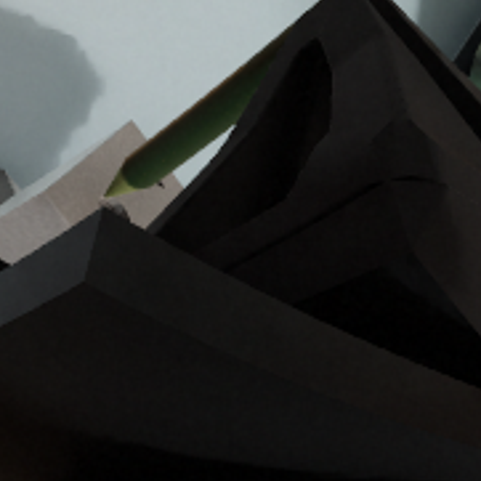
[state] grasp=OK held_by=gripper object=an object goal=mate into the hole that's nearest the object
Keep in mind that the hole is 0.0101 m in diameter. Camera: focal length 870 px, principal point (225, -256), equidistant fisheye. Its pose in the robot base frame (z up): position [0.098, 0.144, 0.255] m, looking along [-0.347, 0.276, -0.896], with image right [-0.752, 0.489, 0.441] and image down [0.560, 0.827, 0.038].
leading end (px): (105, 196)
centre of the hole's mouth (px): (115, 214)
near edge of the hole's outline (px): (105, 220)
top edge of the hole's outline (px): (102, 195)
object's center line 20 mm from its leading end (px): (165, 151)
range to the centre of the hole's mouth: 20.4 cm
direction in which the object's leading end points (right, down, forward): [-0.69, 0.70, 0.19]
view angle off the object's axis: 53 degrees
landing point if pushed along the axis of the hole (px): (99, 200)
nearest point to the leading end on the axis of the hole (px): (121, 210)
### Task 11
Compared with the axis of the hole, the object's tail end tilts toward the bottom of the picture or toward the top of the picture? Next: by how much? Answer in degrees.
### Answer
4 degrees up
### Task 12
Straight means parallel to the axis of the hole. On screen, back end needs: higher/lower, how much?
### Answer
Lower, 4°
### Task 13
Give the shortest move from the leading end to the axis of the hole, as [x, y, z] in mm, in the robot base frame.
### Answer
[-0.5, 5.1, 1.0]
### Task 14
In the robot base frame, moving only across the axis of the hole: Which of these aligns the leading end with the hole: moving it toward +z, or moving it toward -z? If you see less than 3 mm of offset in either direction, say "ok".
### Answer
ok
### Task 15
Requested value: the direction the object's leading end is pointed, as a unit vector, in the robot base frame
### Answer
[0.85, 0.29, -0.45]
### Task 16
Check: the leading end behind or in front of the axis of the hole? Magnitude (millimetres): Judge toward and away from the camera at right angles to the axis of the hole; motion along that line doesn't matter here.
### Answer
2.5 mm in front
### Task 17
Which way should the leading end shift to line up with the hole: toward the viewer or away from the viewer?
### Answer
away
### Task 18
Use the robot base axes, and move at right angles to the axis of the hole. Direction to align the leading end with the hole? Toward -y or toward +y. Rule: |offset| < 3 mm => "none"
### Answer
+y
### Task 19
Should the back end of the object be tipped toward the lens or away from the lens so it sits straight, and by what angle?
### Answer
Away from the lens, 7°
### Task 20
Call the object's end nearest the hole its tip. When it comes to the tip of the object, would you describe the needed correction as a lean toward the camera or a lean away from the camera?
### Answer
Toward
